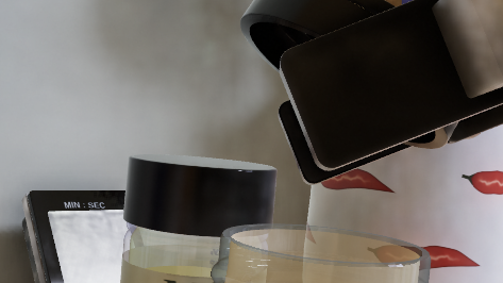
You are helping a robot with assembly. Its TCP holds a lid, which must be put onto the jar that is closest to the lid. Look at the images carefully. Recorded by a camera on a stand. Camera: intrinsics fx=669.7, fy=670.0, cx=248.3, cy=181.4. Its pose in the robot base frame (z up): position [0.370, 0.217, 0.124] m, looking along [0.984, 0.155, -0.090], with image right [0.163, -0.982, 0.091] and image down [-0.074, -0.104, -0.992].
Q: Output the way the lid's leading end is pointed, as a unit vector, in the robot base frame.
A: [-0.20, 0.42, -0.88]
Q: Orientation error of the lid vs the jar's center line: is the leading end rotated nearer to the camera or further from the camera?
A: nearer
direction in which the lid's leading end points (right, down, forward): [-0.53, 0.85, -0.06]
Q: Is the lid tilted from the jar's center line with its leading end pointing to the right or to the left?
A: left
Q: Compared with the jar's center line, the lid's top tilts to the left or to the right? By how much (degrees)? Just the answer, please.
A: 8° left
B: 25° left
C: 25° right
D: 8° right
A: C
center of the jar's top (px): [324, 240]
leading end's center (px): [339, 86]
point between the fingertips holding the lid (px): [283, 137]
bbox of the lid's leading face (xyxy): [239, 14, 446, 149]
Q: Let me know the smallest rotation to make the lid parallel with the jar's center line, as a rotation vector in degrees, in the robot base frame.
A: [-25, -12, 0]
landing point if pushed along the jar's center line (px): [323, 240]
